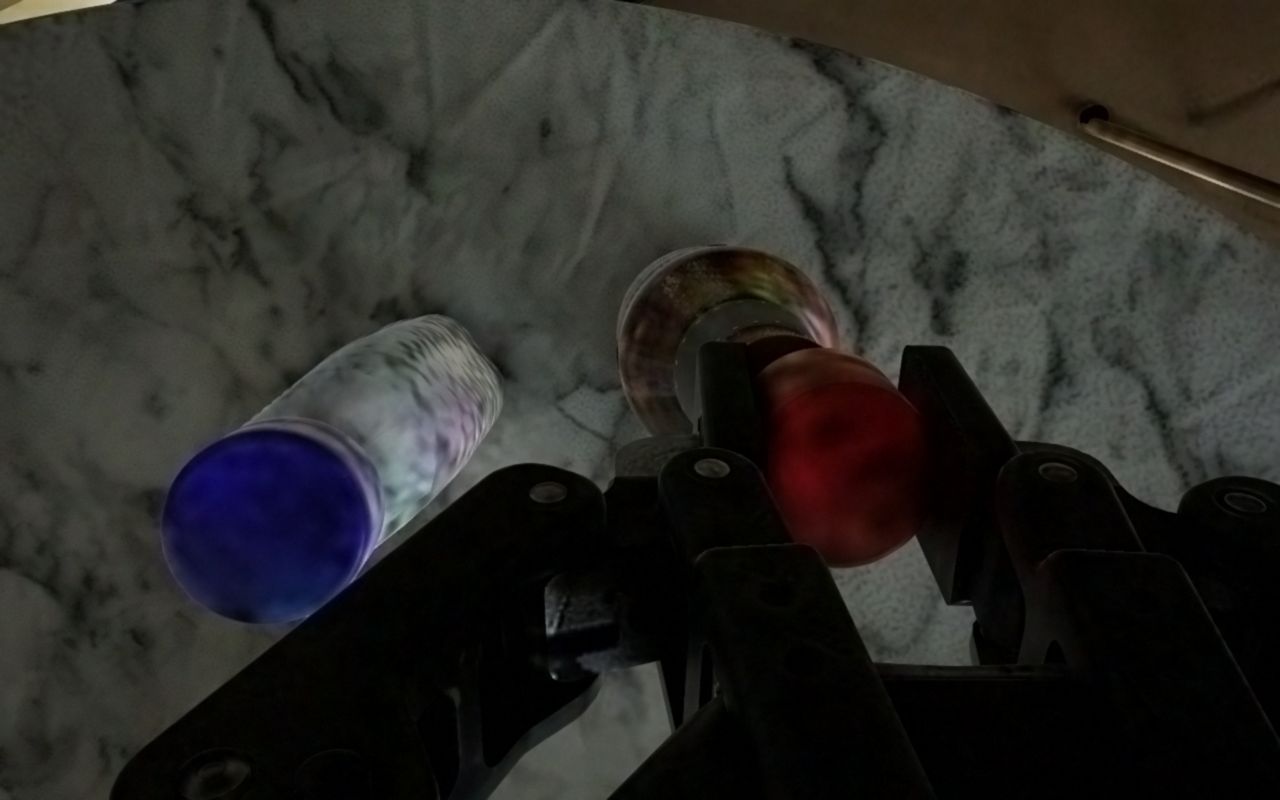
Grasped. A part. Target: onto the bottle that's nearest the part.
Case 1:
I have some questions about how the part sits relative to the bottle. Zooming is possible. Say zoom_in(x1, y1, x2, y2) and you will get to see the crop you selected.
zoom_in(680, 270, 1040, 630)
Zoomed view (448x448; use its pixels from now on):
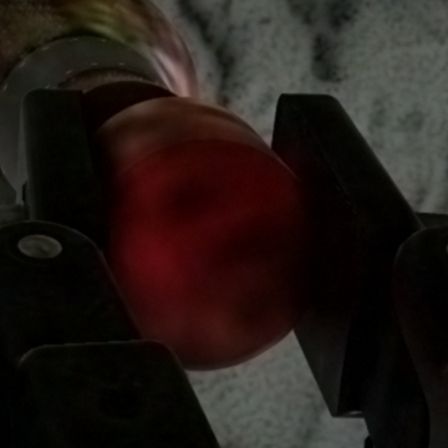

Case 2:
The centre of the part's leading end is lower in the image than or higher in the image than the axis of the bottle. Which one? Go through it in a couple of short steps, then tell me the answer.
Leading end at [171, 202], bottle at [127, 168]
Gap along the axis ≈ 3.1 mm
Pushed straight on, it lands at [166, 198]
Its miss has a component of 30.2 px down in the image
Scale that way ≈ 8.18 px/mm
Offset = 30.2 / 8.18 = 3.7 mm
Answer: lower

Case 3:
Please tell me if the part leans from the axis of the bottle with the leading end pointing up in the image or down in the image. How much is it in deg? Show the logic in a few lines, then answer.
Leading end at [171, 202]
20 mm back along its center line: [206, 252]
If it were straight, that would be at [205, 232]
The difference has a component of 19.9 px down in the image
At about 9.37 px/mm, that's 19.9 / 9.37 = 2.1 mm
Its back end leans asin(2.1 / 20) = 6° that way, so its leading end points up in the image
Answer: 6 degrees up

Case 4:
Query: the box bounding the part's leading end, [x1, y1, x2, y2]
[64, 96, 277, 305]

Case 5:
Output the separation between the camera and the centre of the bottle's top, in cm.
17.2 cm

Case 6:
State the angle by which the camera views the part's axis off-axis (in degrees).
18

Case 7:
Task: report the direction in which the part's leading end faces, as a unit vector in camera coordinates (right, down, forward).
[-0.03, -0.23, 0.97]

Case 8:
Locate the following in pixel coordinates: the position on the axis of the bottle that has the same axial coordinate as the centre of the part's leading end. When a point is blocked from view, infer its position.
[131, 171]
